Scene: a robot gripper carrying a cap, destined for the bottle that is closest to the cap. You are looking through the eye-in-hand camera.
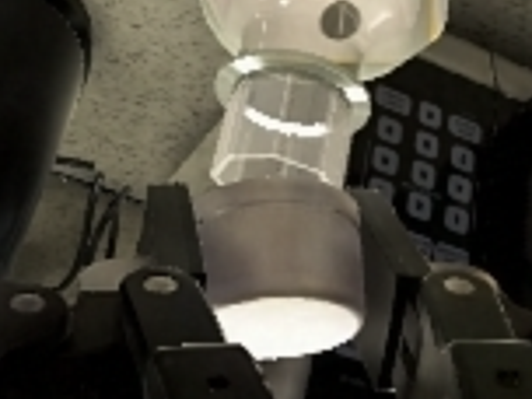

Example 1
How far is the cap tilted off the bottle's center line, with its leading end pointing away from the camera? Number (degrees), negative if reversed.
3

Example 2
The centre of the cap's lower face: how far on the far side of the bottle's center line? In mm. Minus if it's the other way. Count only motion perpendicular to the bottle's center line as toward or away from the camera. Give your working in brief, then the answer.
Leading end at [271, 216], bottle at [274, 186]
Gap along the axis ≈ 12.6 mm
Pushed straight on, it lands at [284, 156]
Its miss has a component of 30.8 px nearer to the camera
Scale that way ≈ 2.34 px/mm
Offset = 30.8 / 2.34 = 13.2 mm
So: -13.2

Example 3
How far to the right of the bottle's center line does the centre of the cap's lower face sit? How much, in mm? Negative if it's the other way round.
0.7

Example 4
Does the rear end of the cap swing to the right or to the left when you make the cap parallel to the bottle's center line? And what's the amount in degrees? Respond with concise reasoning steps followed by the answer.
Leading end at [271, 216]
20 mm back along its center line: [275, 321]
If it were straight, that would be at [247, 320]
The difference has a component of 27.4 px to the right
At about 5.8 px/mm, that's 27.4 / 5.8 = 4.7 mm
Its rear end leans asin(4.7 / 20) = 14° that way, so its leading end points to the left
So: left, 14°

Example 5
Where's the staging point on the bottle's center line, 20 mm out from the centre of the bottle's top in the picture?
[253, 278]

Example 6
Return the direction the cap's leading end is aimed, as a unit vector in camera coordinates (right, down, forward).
[0.04, -0.82, 0.57]

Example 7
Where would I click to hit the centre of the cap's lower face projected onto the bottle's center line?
[261, 243]
